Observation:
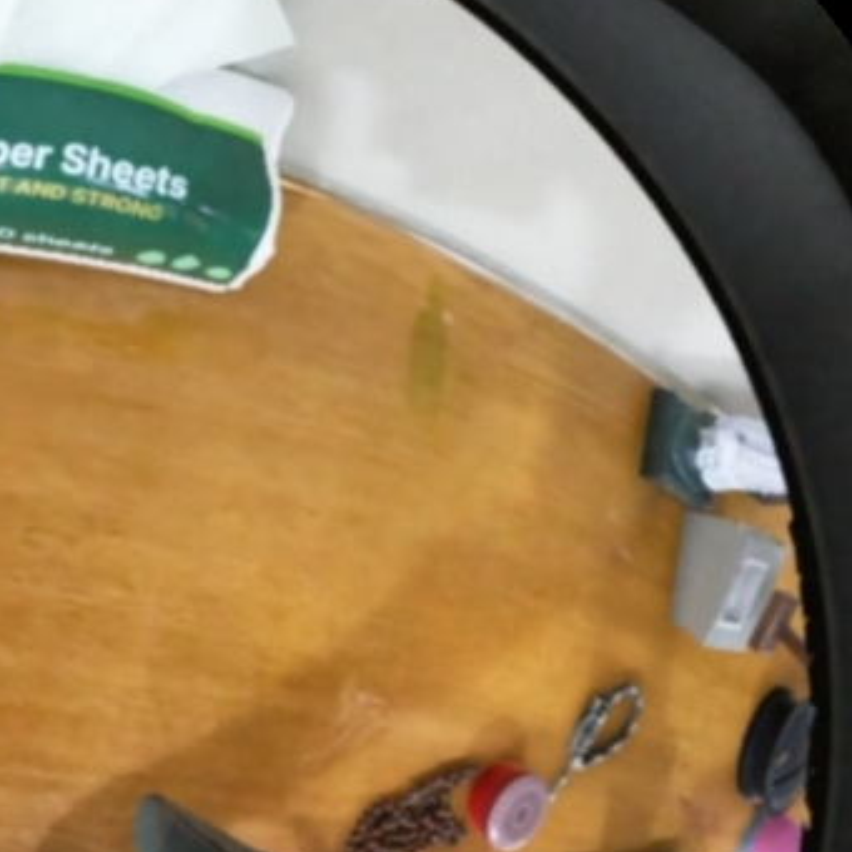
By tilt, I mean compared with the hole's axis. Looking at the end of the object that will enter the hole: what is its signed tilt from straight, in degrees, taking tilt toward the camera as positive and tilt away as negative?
4°
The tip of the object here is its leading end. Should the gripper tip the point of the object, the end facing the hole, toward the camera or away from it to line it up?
Away from it
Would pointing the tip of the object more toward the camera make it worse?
Yes
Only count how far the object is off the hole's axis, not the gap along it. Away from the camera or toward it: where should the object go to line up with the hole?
Toward it
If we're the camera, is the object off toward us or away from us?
away from us
